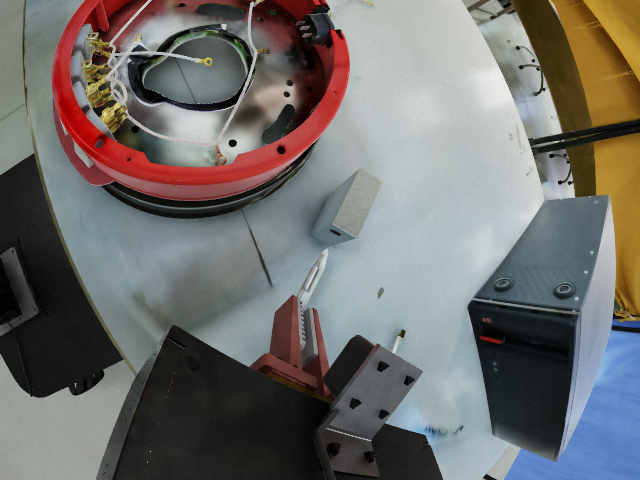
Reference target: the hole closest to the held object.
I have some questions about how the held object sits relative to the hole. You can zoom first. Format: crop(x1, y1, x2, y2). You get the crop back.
crop(280, 200, 380, 300)
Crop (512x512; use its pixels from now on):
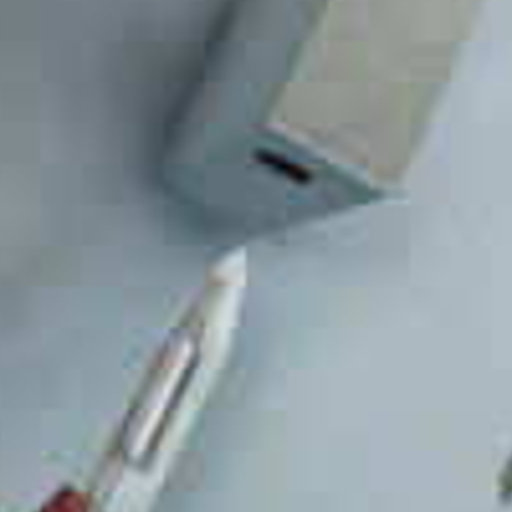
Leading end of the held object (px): (242, 250)
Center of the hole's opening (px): (283, 167)
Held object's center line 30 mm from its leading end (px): (146, 438)
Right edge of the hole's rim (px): (313, 181)
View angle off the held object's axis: 67°
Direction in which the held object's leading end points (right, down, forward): [0.43, -0.81, 0.41]
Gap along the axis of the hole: 1.32 cm
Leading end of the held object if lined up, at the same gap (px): (242, 250)
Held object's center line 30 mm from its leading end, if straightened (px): (145, 445)
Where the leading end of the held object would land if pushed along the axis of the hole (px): (283, 167)
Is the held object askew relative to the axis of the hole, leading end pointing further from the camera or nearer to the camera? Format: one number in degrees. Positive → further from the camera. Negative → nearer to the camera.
11
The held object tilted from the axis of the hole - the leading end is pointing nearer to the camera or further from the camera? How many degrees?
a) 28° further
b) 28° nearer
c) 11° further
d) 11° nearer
c
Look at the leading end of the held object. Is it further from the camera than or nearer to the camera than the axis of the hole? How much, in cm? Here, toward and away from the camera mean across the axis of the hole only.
Hard to tell from this view: somewhere between 0.60 cm nearer and 0.60 cm further. I'd look again from closer, or from another side.
